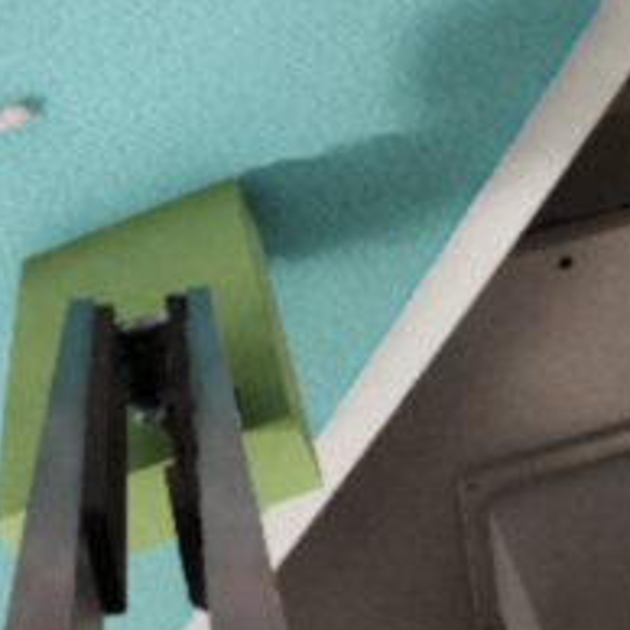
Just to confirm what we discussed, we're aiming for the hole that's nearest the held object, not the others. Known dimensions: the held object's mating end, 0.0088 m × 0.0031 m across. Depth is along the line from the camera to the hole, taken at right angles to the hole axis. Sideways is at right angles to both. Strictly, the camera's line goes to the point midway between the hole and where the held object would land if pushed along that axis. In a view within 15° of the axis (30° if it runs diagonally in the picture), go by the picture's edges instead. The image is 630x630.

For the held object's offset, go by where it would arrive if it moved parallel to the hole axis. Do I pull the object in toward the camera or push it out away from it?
Pull it in toward the camera, 3.2 mm.
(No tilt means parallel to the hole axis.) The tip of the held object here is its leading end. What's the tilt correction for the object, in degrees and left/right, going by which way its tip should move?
10° right
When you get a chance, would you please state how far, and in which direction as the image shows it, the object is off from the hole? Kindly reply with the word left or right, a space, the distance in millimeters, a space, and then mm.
left 5.5 mm
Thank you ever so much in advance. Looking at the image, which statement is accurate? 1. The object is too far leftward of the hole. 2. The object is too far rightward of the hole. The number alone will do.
1
